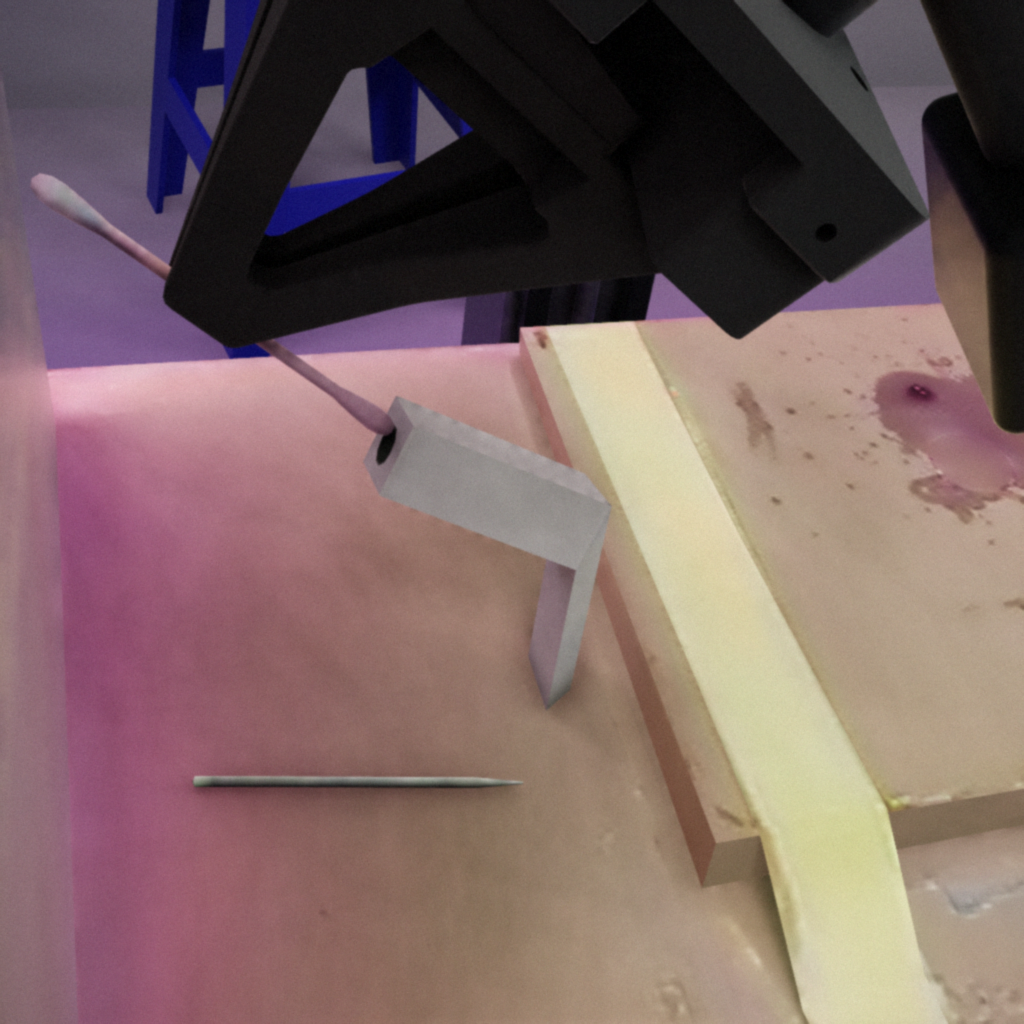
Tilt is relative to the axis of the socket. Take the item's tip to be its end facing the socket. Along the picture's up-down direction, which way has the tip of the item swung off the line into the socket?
Downward

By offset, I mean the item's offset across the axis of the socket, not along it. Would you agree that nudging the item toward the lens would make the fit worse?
Yes

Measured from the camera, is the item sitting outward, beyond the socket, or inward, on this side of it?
Inward

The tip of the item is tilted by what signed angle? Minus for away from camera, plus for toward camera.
-9.6°

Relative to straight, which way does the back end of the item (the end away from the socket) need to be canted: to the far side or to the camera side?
Far side

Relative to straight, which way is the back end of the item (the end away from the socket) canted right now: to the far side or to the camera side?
Camera side

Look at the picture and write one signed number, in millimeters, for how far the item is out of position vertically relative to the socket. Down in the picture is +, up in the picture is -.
-2.6 mm

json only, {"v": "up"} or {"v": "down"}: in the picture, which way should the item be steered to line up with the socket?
{"v": "down"}

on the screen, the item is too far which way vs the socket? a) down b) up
b
